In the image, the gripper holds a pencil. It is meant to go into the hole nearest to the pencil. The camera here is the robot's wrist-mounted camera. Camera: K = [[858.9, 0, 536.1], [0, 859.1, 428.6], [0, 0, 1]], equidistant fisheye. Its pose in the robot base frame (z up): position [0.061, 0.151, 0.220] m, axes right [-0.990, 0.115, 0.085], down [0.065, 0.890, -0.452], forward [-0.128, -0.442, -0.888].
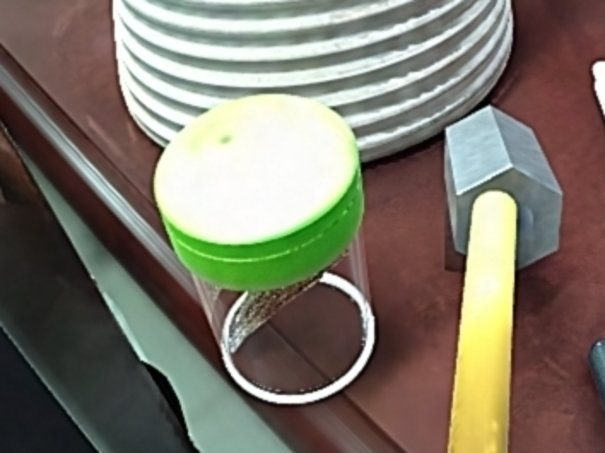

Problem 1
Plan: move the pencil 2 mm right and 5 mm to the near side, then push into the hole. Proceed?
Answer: Not yet. That move goes the wrong way. Swing the pencil's tail end 11° right and 9° to the near side, pivoting on its leading end. Move the pencil 2 mm right and 5 mm to the far side. Then guide it straight in.

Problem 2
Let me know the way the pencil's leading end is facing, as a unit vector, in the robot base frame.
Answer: [-0.14, -0.95, -0.27]

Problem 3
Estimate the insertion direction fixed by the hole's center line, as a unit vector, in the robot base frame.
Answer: [0.00, -0.89, -0.45]

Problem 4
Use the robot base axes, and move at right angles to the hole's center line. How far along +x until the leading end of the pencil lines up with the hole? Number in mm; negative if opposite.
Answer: -3

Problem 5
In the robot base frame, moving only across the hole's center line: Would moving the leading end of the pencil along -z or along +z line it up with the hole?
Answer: -z

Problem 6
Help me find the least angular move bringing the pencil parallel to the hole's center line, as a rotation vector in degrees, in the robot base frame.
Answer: [11, -4, 7]
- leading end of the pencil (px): (495, 209)
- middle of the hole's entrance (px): (508, 222)
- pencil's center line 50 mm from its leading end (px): (483, 367)
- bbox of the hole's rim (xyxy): [484, 200, 532, 244]
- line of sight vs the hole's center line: 24°
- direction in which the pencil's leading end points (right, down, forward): [0.00, -0.74, 0.68]
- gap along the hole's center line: 3 mm
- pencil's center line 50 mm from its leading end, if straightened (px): (524, 320)
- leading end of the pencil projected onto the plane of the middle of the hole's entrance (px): (493, 205)
